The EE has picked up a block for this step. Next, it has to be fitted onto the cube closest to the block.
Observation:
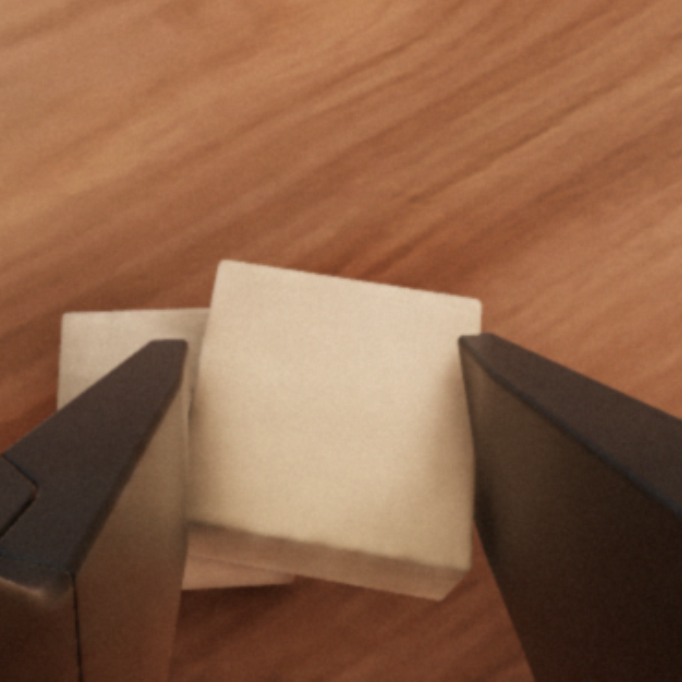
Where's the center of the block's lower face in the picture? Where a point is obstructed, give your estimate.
(323, 447)
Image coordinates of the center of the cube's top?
(173, 418)
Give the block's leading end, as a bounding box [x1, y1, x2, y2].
[173, 315, 456, 604]
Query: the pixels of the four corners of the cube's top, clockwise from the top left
(61, 309), (284, 301), (301, 541), (46, 550)
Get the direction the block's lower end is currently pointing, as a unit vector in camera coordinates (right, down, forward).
[0.01, 0.56, 0.83]
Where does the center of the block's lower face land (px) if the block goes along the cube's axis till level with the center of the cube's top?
(320, 457)
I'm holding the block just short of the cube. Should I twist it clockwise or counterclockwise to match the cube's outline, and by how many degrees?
Counterclockwise, 12 degrees.
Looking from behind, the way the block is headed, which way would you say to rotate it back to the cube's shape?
Counterclockwise.
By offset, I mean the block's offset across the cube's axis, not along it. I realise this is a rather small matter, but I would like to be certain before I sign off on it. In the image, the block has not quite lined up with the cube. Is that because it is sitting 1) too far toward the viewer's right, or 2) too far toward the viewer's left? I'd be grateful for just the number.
1
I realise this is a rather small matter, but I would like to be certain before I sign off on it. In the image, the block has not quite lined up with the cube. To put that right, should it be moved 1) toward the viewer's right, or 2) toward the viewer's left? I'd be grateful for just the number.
2
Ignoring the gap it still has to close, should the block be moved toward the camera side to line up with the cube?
No
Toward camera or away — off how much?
4.2 mm toward the camera.
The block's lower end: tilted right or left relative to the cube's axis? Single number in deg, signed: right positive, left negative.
0
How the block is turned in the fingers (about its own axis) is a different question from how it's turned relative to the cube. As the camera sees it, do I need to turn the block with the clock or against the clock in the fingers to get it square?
against
